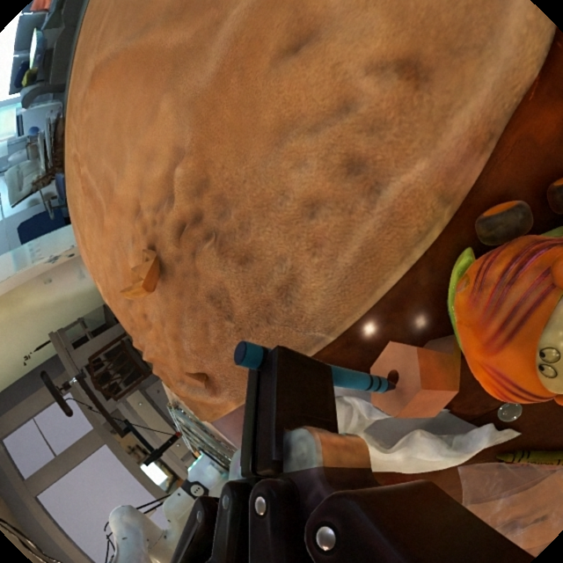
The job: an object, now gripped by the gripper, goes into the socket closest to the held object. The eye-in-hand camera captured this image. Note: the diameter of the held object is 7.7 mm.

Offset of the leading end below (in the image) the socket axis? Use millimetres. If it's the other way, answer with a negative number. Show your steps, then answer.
Leading end at (394, 386), socket at (392, 377)
Gap along the axis ≈ 2.2 mm
Pushed straight in, it lands at (397, 387)
Its miss has a component of 8.8 px toward the bottom of the picture
Scale that way ≈ 1.94 px/mm
Offset = 8.8 / 1.94 = 4.5 mm
Final answer: 4.5
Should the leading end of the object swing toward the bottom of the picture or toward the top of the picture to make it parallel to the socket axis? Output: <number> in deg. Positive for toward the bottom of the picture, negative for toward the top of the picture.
-2
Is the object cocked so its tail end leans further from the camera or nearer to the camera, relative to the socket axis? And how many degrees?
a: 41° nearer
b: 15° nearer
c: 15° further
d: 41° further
b
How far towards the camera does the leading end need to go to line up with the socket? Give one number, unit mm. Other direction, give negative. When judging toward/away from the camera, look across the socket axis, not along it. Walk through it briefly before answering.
Leading end at (394, 386), socket at (392, 377)
Gap along the axis ≈ 2.2 mm
Pushed straight in, it lands at (397, 387)
Its miss has a component of 5.7 px nearer to the camera
Scale that way ≈ 1.33 px/mm
Offset = 5.7 / 1.33 = 4.3 mm
Final answer: -4.3
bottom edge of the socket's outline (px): (391, 386)
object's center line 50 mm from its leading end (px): (325, 374)
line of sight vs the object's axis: 30°
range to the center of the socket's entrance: 14.1 cm
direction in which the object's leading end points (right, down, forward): [0.80, 0.37, 0.47]
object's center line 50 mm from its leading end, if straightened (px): (305, 374)
